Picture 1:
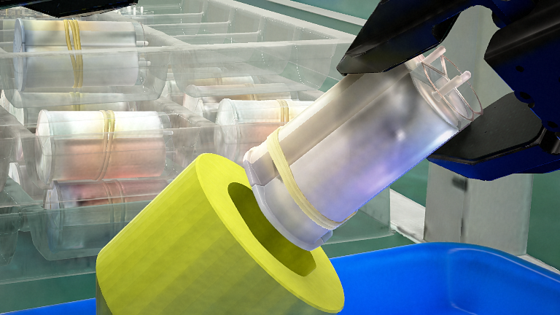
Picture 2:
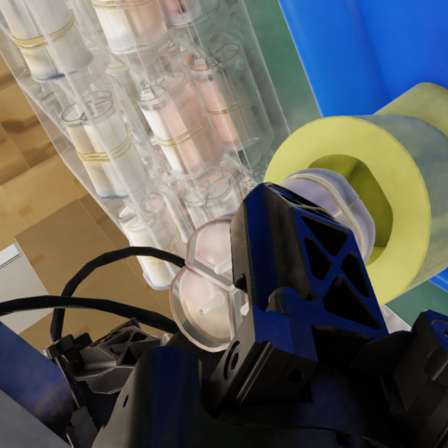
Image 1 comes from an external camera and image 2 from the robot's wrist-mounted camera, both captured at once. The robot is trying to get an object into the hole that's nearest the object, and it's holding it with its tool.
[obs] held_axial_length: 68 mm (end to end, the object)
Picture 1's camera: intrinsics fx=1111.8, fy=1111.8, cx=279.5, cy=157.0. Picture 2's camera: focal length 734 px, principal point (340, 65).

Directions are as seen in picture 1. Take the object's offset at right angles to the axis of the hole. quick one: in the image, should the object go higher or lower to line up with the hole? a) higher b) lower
b
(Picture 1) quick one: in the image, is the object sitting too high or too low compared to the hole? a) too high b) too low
a
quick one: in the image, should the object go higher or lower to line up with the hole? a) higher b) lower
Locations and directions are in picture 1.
b
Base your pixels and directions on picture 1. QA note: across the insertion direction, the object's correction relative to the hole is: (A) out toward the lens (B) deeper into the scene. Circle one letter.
B
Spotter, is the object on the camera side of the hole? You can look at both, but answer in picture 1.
Yes
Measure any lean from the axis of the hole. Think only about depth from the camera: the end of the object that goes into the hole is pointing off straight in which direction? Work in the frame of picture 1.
Away from the camera
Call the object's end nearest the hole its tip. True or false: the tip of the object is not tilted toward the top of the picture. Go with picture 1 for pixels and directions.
False
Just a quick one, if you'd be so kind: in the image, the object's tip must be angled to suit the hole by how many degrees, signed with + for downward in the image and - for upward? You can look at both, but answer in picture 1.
+4°
